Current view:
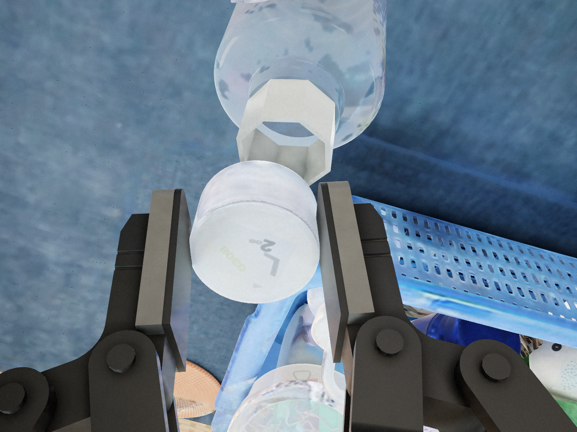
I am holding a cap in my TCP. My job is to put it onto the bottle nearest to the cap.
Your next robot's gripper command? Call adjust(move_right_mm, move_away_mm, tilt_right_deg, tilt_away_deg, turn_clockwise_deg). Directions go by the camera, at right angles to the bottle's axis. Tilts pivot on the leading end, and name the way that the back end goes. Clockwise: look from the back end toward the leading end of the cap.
adjust(3.5, -13.0, -4, 14, 0)

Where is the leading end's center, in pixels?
[258, 210]

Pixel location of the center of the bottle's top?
[283, 155]

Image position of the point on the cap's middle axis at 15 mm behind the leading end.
[255, 241]

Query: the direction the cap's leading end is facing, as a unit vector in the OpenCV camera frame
[0.01, -0.56, 0.83]

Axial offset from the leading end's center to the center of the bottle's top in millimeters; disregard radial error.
10 mm

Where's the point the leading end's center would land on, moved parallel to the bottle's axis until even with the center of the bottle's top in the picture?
[264, 185]

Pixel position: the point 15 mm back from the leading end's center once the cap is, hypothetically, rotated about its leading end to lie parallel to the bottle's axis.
[249, 251]
